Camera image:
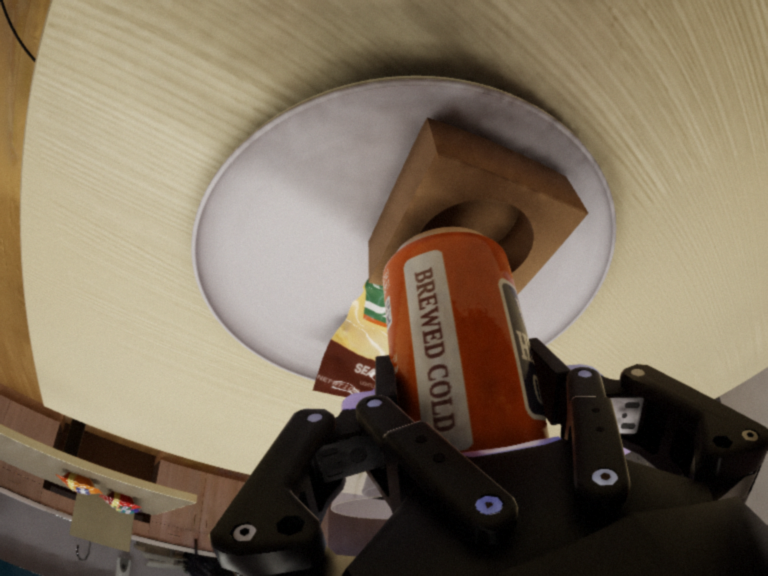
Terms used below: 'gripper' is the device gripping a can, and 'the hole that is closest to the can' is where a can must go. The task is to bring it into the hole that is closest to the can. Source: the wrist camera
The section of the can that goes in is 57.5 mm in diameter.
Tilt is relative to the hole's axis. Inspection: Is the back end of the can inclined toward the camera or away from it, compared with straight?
The back end is inclined 10° away from the camera.
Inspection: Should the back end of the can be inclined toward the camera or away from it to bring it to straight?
The back end should be inclined 10° toward the camera.
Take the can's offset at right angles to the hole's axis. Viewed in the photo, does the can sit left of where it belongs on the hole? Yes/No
Yes
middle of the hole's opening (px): (475, 248)
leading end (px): (442, 257)
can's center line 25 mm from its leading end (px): (451, 304)
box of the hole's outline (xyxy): [415, 199, 533, 287]
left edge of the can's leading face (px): (394, 268)
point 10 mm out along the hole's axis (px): (479, 263)
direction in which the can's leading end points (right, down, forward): [-0.08, -0.86, 0.51]
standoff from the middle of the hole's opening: 5 mm
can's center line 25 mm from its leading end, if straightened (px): (450, 299)
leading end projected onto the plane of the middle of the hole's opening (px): (441, 250)
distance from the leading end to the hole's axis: 17 mm
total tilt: 10 degrees
